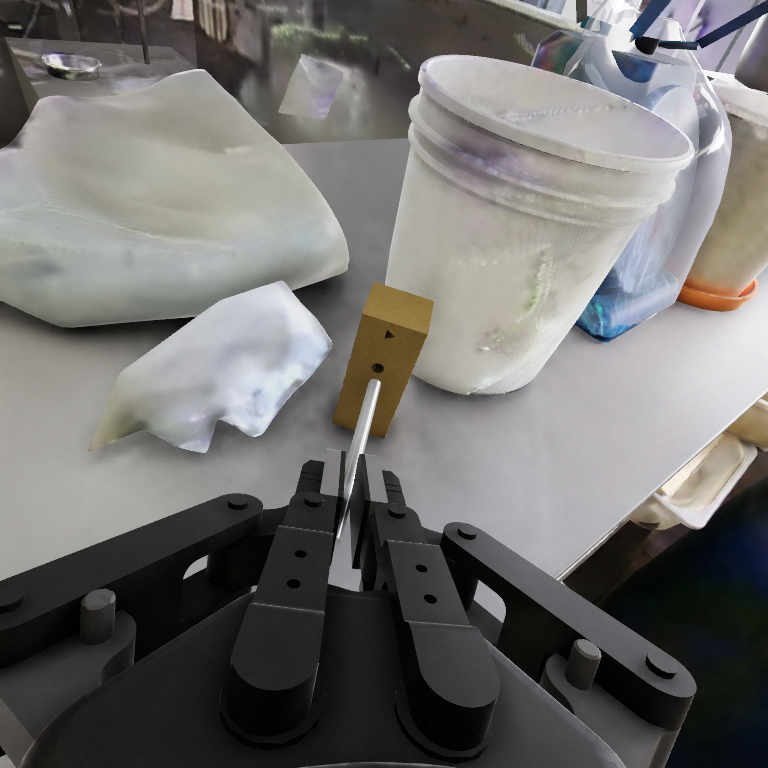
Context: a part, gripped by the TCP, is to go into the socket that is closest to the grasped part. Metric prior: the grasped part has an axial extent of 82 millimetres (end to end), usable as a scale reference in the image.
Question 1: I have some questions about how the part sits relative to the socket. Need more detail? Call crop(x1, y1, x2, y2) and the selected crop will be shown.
crop(330, 320, 450, 440)
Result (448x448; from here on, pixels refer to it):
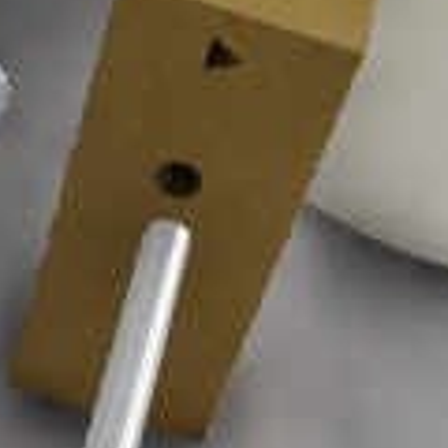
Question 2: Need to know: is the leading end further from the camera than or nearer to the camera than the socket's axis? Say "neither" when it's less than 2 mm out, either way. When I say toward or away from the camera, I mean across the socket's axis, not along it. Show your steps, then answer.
Leading end at [167, 236], socket at [178, 180]
Gap along the axis ≈ 15.8 mm
Pushed straight in, it lands at [189, 156]
Its miss has a component of 25.8 px nearer to the camera
Scale that way ≈ 5.64 px/mm
Offset = 25.8 / 5.64 = 4.6 mm
Answer: Nearer
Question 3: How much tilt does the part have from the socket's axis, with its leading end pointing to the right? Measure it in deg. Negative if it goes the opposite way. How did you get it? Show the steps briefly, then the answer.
Leading end at [167, 236]
30 mm back along its center line: [121, 410]
If it were straight, that would be at [118, 414]
The difference has a component of 1.5 px to the right
At about 8.86 px/mm, that's 1.5 / 8.86 = 0.2 mm
Its back end leans asin(0.2 / 30) = 0° that way
Answer: 0
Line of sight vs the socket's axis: 42°
